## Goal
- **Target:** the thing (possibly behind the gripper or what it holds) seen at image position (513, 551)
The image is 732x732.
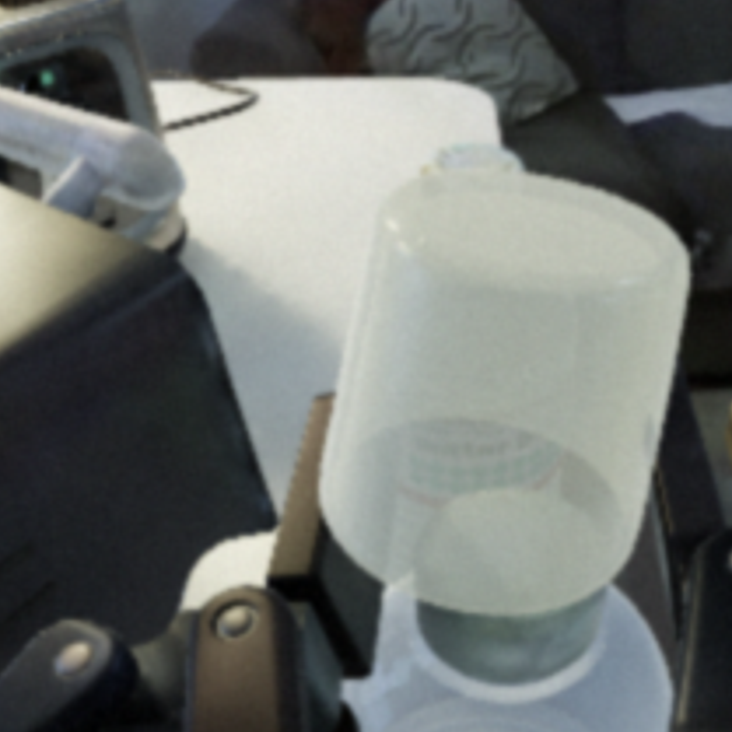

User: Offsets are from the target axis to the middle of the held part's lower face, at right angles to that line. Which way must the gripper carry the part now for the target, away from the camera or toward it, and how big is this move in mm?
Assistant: Away from the camera, 2.8 mm.

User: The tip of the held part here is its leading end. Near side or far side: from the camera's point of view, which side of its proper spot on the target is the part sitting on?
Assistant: Near side

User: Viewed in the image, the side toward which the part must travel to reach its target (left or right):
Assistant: Right

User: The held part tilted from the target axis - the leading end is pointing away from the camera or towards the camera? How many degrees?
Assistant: Towards, 8 degrees

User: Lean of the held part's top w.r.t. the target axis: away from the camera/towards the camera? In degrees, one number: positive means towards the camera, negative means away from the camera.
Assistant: -8

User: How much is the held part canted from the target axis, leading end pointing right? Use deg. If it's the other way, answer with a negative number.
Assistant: -8

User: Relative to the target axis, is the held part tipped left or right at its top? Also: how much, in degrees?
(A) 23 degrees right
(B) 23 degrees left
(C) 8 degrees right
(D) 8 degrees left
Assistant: C

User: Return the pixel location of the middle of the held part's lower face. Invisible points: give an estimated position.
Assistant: (479, 501)

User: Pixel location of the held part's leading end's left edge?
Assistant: (322, 473)

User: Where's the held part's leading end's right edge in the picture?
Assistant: (634, 521)

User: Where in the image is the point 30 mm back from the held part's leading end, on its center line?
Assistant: (524, 287)

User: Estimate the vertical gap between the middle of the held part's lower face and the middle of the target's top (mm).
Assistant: 13.0 mm

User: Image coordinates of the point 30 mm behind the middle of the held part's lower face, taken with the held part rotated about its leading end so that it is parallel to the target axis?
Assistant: (485, 304)

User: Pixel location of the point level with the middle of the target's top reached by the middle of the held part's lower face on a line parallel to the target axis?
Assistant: (477, 564)
